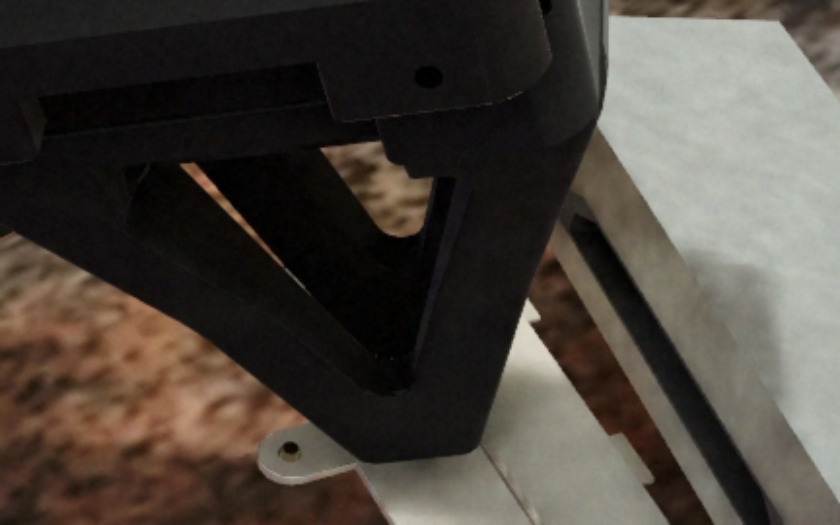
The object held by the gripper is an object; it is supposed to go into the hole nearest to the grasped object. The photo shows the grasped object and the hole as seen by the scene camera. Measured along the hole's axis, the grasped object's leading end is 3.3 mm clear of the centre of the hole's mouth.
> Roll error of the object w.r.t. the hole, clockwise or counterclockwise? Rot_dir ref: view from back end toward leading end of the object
clockwise
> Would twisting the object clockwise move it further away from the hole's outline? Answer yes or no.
Yes
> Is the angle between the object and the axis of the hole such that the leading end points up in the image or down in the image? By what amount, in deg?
12° up
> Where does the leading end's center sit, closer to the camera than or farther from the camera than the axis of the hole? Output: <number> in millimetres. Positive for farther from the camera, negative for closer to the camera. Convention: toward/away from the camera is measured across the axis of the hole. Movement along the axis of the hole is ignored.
16.1
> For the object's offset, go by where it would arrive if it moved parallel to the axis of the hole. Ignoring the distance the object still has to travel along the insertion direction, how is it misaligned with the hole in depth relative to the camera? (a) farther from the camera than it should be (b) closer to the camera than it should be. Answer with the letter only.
a
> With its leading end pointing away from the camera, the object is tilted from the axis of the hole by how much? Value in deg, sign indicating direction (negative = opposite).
1
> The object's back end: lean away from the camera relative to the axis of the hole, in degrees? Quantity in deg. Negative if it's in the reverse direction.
-1
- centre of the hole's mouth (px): [668, 367]
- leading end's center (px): [580, 375]
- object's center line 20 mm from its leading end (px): [439, 414]
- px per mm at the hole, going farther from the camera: 4.2
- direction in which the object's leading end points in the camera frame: [0.86, -0.20, 0.48]
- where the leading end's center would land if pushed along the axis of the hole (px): [604, 374]
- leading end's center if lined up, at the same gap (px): [644, 368]
